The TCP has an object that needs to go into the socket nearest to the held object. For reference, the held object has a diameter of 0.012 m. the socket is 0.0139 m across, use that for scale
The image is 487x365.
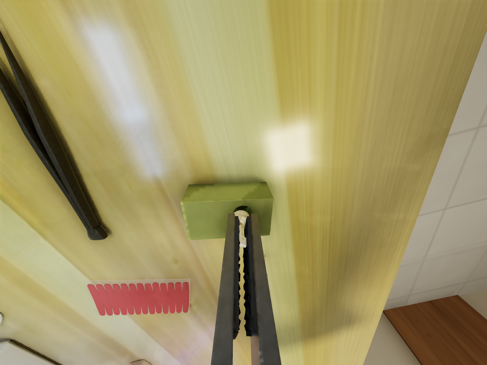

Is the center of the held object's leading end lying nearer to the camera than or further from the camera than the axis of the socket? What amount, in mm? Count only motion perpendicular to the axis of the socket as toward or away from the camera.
nearer, 0.4 mm
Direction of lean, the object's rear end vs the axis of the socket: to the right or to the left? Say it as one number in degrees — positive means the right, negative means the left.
-1.7
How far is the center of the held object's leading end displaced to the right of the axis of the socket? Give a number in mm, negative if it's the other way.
-1.8
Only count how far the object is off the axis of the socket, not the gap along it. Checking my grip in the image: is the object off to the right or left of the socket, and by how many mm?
Left, 1.8 mm
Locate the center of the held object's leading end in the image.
(240, 217)
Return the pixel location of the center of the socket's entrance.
(242, 213)
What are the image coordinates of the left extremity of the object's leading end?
(231, 218)
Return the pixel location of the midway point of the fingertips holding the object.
(241, 225)
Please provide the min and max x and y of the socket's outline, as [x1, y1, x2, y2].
[232, 205, 252, 221]
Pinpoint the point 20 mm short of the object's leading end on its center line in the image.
(242, 239)
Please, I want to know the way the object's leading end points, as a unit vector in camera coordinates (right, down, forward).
[-0.05, -0.43, 0.90]
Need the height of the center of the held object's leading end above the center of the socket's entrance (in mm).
4.1 mm
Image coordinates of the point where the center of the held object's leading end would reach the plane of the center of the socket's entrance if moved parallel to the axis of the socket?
(240, 213)
